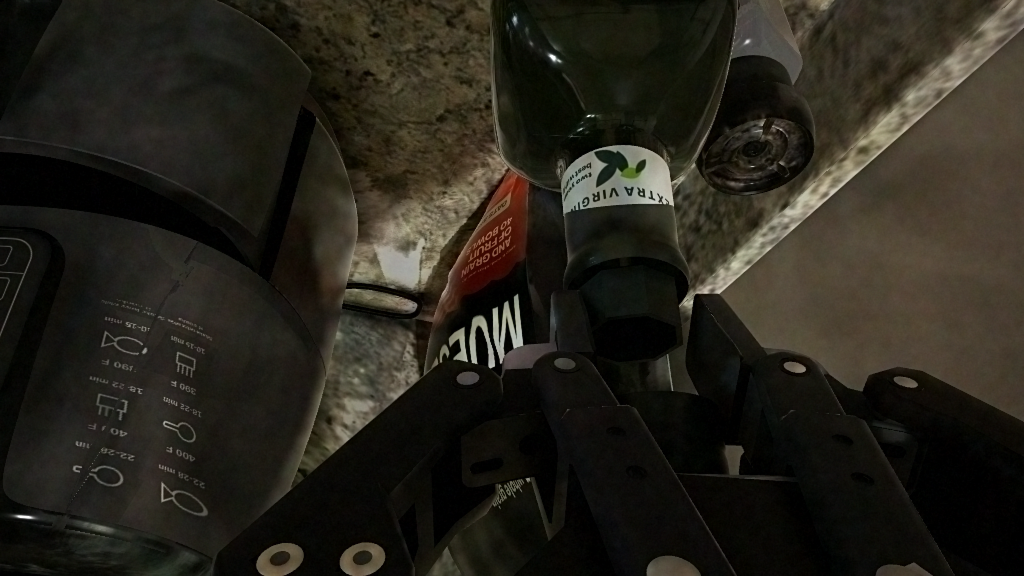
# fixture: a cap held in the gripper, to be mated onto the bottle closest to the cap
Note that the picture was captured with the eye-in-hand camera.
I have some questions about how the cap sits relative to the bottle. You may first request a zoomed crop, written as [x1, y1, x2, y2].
[540, 260, 760, 480]
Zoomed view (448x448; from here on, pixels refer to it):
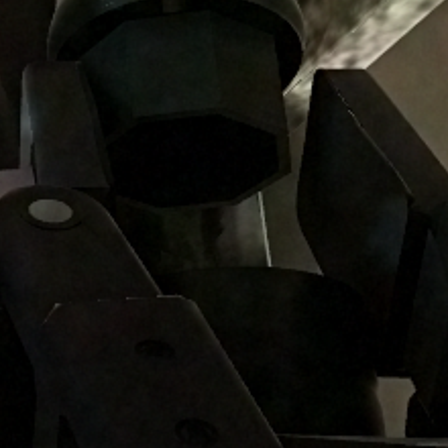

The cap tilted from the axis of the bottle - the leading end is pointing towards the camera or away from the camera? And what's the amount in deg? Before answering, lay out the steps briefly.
Leading end at (221, 316)
10 mm back along its center line: (229, 406)
If it were straight, that would be at (231, 404)
The difference has a component of 2.2 px away from the camera
At about 3.21 px/mm, that's 2.2 / 3.21 = 0.7 mm
Its tail end leans asin(0.7 / 10) = 4° that way, so its leading end points towards the camera
Answer: towards, 4 degrees

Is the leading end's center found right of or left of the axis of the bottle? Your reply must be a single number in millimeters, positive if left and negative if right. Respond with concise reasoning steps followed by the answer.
Leading end at (221, 316), bottle at (187, 163)
Gap along the axis ≈ 19.6 mm
Pushed straight on, it lands at (203, 162)
Its miss has a component of 15.4 px right
Scale that way ≈ 8.51 px/mm
Offset = 15.4 / 8.51 = 1.8 mm
Answer: -1.8
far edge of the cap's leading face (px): (225, 359)
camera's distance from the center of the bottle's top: 16.5 cm
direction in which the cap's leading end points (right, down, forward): [0.01, -0.87, 0.50]
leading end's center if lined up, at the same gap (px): (204, 317)
